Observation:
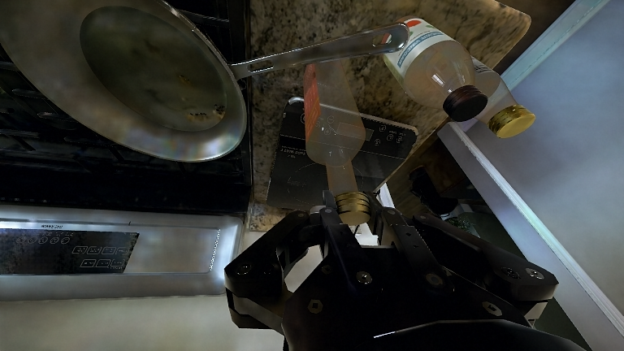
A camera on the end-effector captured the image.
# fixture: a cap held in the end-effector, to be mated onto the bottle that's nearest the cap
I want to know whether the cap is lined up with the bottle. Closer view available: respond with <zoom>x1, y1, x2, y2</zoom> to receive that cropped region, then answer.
<zoom>290, 150, 390, 250</zoom>
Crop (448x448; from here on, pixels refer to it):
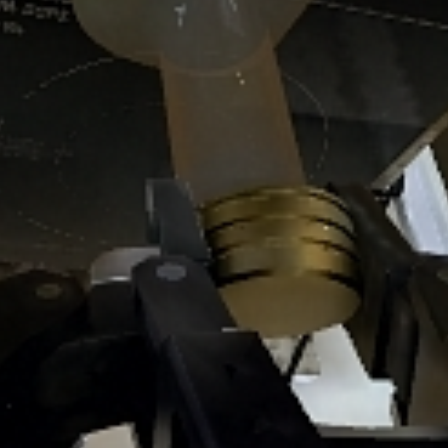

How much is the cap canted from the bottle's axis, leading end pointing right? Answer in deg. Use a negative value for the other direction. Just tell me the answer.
4

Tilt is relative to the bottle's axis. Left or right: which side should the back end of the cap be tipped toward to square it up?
Right

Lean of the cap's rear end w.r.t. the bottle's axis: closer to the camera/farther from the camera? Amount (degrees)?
1 degree farther
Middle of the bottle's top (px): (242, 201)
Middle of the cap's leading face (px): (265, 225)
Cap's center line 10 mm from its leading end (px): (272, 274)
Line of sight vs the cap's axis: 63 degrees
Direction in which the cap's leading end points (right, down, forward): [0.01, -0.82, 0.58]
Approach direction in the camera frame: [-0.05, -0.79, 0.61]
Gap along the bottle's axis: 6 mm
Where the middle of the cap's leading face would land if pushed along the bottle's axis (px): (260, 199)
